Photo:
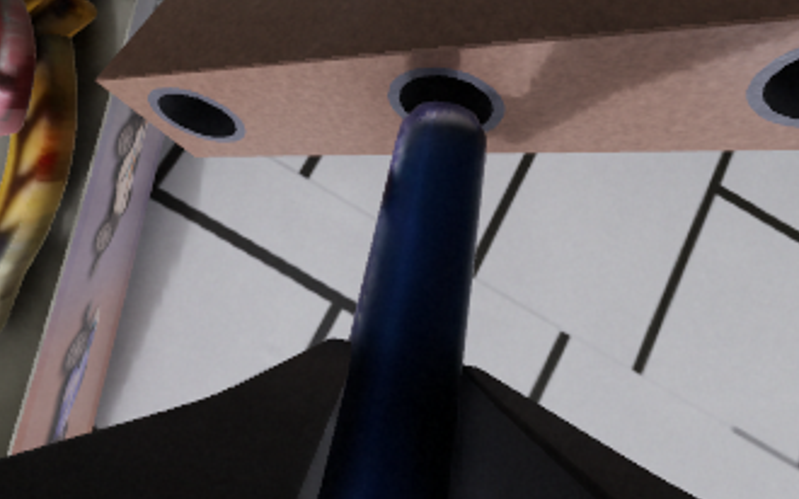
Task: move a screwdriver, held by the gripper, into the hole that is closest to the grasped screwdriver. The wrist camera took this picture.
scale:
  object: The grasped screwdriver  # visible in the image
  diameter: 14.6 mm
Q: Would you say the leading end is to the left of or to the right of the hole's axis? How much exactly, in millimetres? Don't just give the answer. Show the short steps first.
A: Leading end at [446, 111], hole at [445, 105]
Gap along the axis ≈ 1.0 mm
Pushed straight in, it lands at [447, 106]
Its miss has a component of 2.7 px right
Scale that way ≈ 5.92 px/mm
Offset = 2.7 / 5.92 = 0.5 mm
So: 0.5 mm right
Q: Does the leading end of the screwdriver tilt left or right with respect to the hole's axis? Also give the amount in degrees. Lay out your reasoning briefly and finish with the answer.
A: Leading end at [446, 111]
30 mm back along its center line: [410, 320]
If it were straight, that would be at [408, 317]
The difference has a component of 3.0 px right
At about 7.99 px/mm, that's 3.0 / 7.99 = 0.4 mm
Its back end leans asin(0.4 / 30) = 1° that way, so its leading end points left
So: 1 degree left
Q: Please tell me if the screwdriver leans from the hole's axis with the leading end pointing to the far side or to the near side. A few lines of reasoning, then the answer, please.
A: If it were straight, the screwdriver would be seen about 57° from end-on
It's seen about 62° from end-on
Its back end leans 62 - 57 = 5° to the far side, so its leading end points to the near side
So: near side
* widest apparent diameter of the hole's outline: 95 px
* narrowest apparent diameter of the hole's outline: 53 px
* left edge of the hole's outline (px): [398, 95]
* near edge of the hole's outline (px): [450, 76]
